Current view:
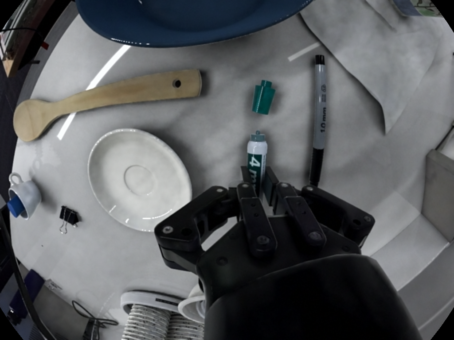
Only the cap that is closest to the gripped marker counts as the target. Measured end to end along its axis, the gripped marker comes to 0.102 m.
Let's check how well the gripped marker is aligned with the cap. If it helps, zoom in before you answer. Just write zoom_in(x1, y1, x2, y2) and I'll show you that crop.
zoom_in(210, 90, 310, 190)
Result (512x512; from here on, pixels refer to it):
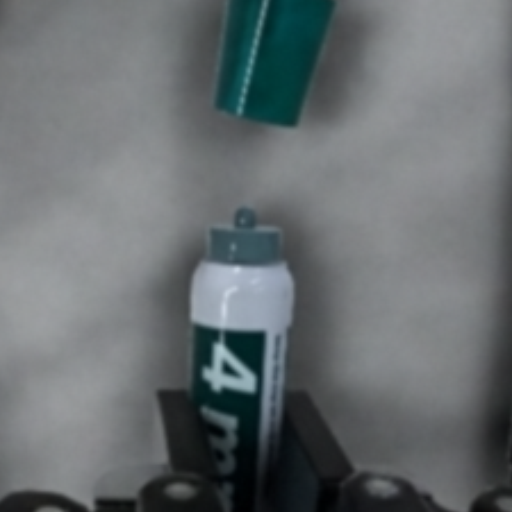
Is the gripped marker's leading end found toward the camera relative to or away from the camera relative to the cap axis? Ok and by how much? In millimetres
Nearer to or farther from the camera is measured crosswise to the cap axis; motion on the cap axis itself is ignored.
Hard to tell from this view: probably between 16.0 mm toward and 3.0 mm away. A closer look or another angle would help.
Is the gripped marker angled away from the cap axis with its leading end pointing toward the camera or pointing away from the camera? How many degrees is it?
away, 7°
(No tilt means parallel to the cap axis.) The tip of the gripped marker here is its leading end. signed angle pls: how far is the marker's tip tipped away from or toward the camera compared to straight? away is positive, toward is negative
+7°
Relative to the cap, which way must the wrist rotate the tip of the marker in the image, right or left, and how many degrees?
Right, 12 degrees
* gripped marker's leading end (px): [245, 206]
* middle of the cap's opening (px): [255, 116]
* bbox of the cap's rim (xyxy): [216, 107, 294, 127]
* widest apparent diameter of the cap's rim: 80 px
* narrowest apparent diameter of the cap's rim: 7 px
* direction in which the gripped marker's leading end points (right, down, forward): [0.01, -0.96, -0.28]
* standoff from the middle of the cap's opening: 15.4 mm
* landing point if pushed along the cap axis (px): [266, 119]
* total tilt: 13°
